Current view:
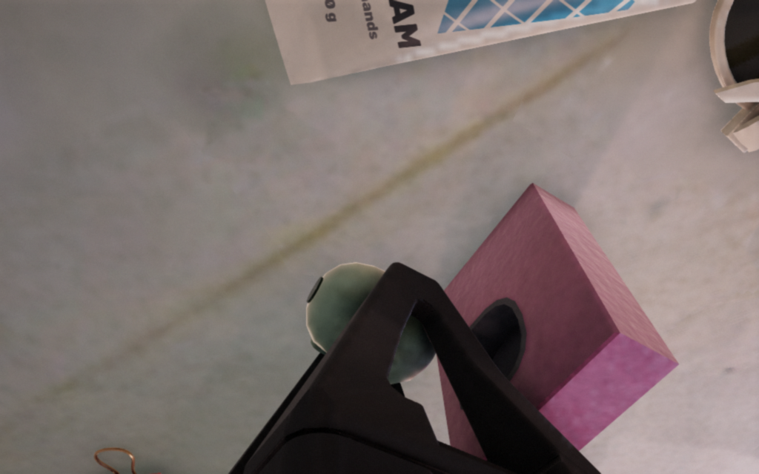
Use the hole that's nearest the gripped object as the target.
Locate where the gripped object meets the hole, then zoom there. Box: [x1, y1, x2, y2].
[250, 164, 560, 474]
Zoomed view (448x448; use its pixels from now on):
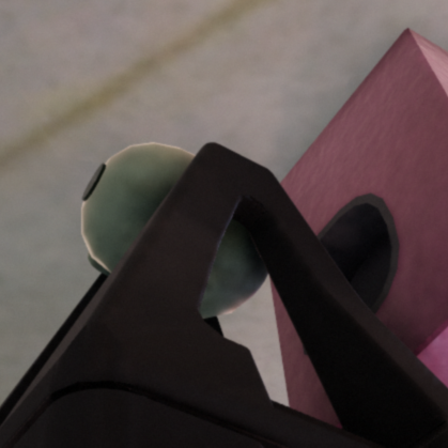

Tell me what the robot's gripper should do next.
Swing the gripped object's rear end 4 degrees toward the bottom of the picture and 6 degrees nearer to the camera, pivoting on its leading end. Move the gripped object 7 mm toward the top of the picture. Then push it straight in.

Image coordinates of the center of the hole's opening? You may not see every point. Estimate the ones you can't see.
[341, 273]

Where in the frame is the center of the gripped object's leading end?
[260, 276]

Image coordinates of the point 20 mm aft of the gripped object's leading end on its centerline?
[168, 224]

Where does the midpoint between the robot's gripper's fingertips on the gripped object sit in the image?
[198, 205]

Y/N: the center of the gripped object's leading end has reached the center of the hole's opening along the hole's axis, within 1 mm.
no

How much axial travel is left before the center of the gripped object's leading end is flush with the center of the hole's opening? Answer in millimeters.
15 mm

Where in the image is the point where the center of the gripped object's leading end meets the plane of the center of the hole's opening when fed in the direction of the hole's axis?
[325, 306]

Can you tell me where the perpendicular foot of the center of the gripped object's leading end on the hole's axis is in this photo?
[277, 242]
